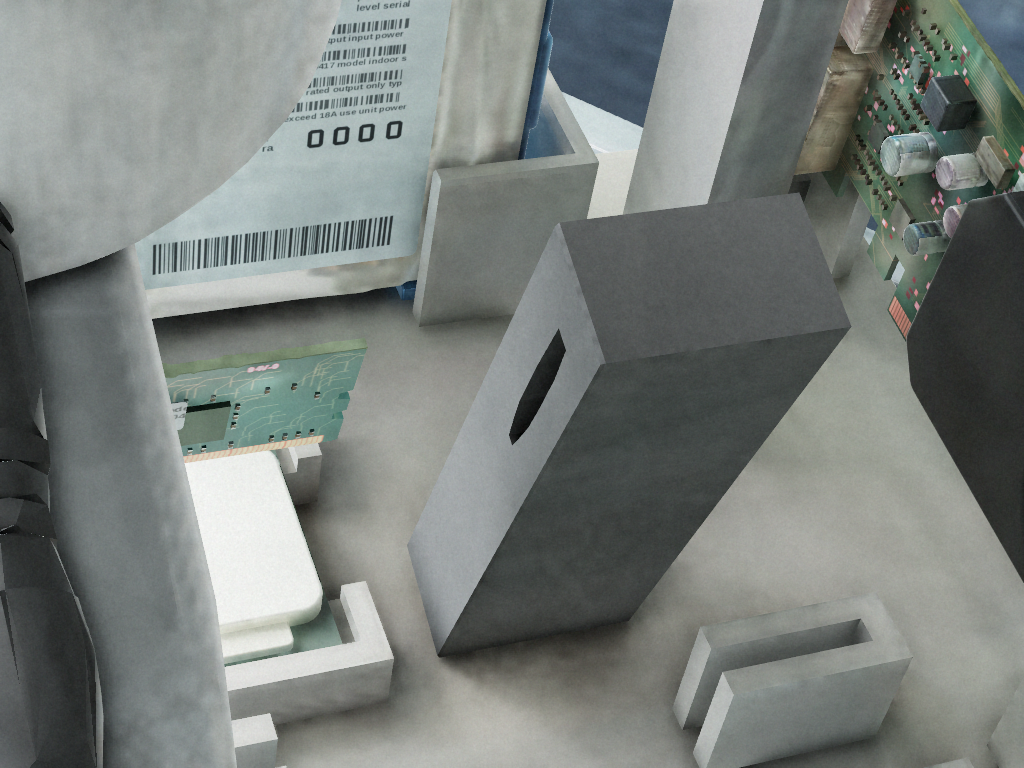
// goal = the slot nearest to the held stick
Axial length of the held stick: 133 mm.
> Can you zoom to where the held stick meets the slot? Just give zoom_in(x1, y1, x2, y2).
zoom_in(170, 40, 700, 570)
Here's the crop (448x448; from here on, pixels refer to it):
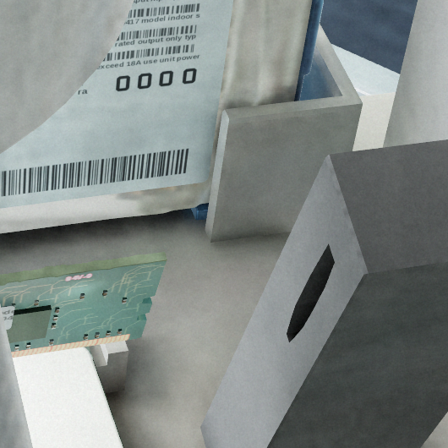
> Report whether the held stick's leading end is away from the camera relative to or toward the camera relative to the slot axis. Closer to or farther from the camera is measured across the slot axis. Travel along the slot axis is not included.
away
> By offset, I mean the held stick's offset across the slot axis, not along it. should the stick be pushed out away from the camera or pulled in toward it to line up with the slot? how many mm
pulled in toward the camera, 14 mm
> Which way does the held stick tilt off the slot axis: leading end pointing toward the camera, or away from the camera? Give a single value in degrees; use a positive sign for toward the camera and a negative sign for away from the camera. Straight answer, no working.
1
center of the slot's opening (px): (308, 298)
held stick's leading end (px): (152, 297)
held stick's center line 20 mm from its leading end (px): (41, 313)
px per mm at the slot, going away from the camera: 1.9
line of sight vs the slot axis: 71°
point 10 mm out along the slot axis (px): (254, 306)
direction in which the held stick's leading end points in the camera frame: [0.94, -0.14, 0.31]
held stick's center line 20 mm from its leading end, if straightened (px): (41, 313)
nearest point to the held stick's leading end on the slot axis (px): (176, 318)
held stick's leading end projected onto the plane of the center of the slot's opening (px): (280, 278)
